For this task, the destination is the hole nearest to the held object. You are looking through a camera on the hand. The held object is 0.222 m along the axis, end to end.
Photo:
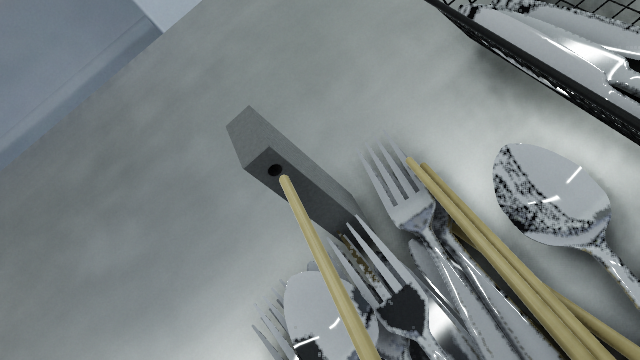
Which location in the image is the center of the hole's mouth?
[275, 170]

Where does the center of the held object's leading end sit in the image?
[282, 177]

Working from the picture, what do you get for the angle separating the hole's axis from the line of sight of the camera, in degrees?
41°

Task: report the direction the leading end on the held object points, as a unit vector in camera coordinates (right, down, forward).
[-0.37, -0.68, 0.64]

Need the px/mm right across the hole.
2.4

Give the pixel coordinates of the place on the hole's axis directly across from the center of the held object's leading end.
[283, 188]

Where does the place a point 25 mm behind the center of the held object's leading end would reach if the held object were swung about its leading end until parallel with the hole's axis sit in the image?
[303, 218]

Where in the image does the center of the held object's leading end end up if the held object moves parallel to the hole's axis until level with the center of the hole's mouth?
[274, 159]

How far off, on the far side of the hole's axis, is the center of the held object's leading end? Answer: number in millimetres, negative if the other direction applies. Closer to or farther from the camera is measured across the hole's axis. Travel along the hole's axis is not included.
-5.6

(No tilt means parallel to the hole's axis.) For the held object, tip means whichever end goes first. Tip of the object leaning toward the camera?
Yes
